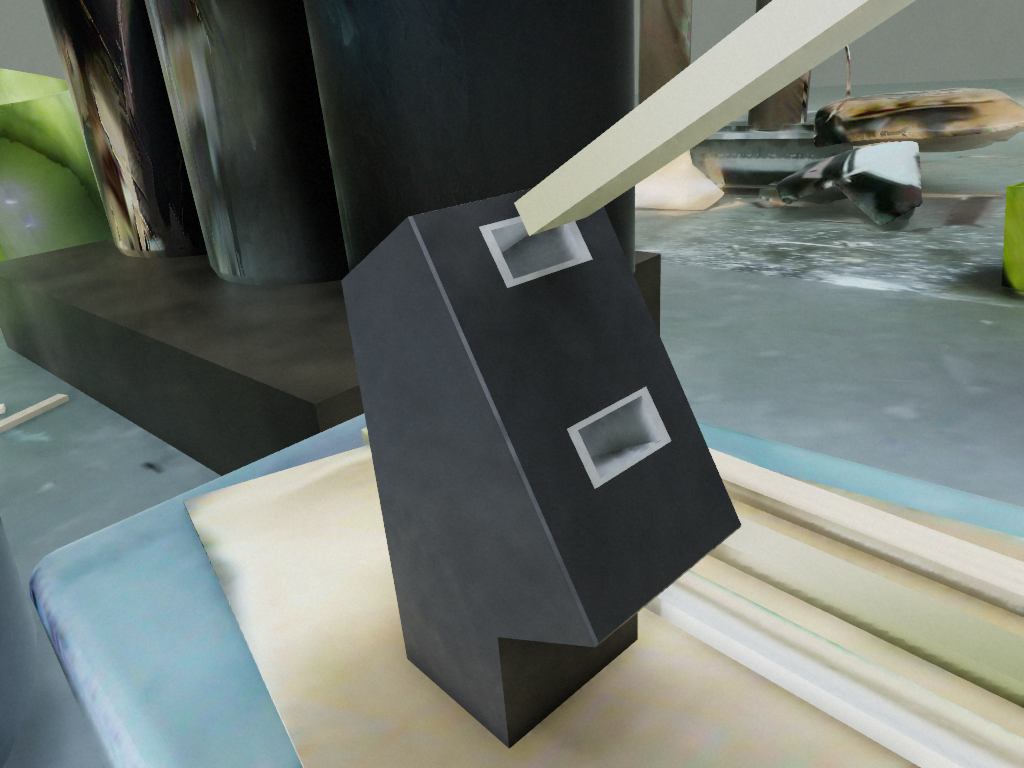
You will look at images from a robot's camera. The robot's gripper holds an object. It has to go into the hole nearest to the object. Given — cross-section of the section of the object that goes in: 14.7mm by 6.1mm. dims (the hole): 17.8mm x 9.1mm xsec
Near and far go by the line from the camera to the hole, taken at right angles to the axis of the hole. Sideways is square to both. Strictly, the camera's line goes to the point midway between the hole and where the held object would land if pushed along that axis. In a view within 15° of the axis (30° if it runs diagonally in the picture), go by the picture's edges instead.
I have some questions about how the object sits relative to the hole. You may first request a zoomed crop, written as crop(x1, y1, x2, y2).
crop(380, 40, 820, 480)
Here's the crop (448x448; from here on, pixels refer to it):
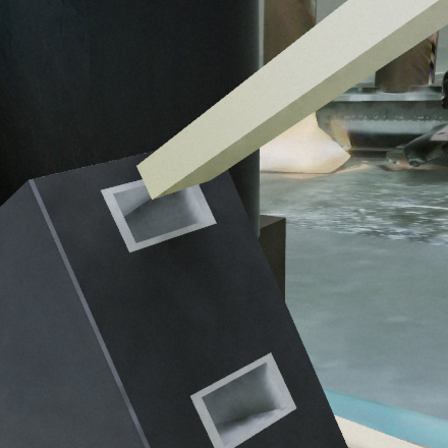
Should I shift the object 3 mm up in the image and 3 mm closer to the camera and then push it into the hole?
Not yet. That move goes the wrong way. Move the object 3 mm down in the image and 3 mm closer to the camera. Then push it straight in.
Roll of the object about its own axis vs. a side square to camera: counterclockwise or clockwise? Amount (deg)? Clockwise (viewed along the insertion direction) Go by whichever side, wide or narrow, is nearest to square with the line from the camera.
clockwise, 13°
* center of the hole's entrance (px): [161, 207]
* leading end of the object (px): [173, 174]
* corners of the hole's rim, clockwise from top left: [112, 193], [186, 174], [206, 220], [134, 243]
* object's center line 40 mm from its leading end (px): [360, 40]
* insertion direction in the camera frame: [-0.55, 0.23, 0.80]
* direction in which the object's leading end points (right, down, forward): [-0.55, 0.23, 0.80]
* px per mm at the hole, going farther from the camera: 4.2
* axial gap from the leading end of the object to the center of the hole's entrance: 4 mm
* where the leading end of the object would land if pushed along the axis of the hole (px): [160, 183]
